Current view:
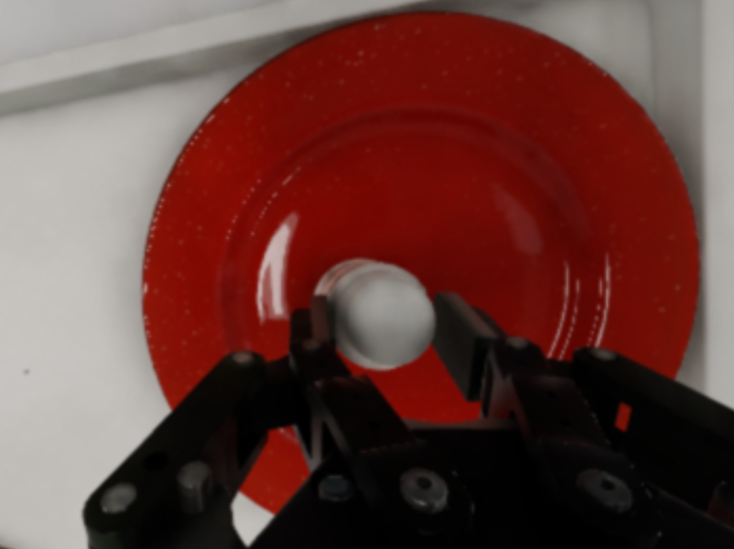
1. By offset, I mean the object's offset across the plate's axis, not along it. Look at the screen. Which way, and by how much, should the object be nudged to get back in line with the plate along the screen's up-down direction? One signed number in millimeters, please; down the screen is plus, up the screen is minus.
-3.0 mm
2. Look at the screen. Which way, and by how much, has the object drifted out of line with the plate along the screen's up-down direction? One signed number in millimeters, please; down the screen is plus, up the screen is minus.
+3.0 mm
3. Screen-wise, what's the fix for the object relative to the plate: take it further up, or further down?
Take it further up on the screen.
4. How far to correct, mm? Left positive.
-23.1 mm
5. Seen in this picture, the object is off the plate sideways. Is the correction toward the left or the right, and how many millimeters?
Toward the right, 23.1 mm
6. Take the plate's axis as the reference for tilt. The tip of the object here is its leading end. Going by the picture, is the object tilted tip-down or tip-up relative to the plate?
tip-down
